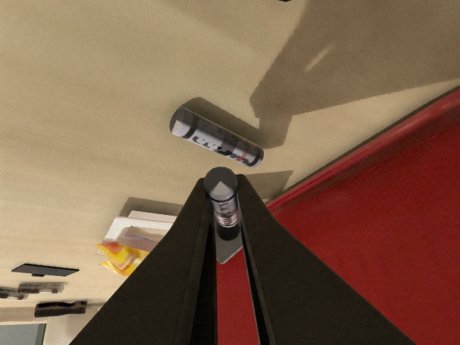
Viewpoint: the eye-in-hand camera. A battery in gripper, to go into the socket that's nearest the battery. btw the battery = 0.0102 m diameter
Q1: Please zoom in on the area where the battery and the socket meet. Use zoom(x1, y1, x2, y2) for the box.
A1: zoom(180, 170, 280, 270)
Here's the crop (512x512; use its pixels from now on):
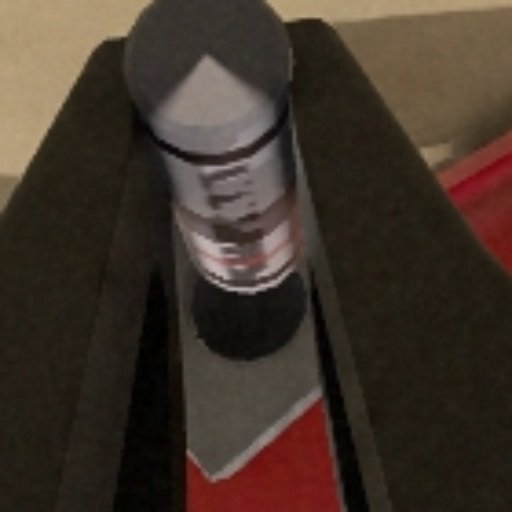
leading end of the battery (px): [247, 237]
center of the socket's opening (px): [244, 296]
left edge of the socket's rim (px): [181, 296]
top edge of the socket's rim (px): [244, 232]
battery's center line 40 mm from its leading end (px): [211, 77]
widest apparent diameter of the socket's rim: 130 px
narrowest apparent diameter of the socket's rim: 124 px
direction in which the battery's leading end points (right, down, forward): [0.05, 0.38, 0.92]
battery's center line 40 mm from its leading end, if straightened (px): [214, 151]
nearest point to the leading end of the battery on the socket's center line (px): [230, 271]
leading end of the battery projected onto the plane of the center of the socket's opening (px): [258, 266]
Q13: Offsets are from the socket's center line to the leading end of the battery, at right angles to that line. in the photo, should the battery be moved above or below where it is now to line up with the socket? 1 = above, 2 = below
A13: 2
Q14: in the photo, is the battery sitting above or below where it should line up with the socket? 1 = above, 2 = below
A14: 1
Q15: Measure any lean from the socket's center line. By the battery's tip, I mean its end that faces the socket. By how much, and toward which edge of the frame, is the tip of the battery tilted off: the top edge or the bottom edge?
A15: 7° toward the bottom edge
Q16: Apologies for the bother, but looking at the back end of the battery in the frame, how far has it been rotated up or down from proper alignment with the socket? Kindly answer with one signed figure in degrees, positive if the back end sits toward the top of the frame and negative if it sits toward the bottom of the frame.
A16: +7°
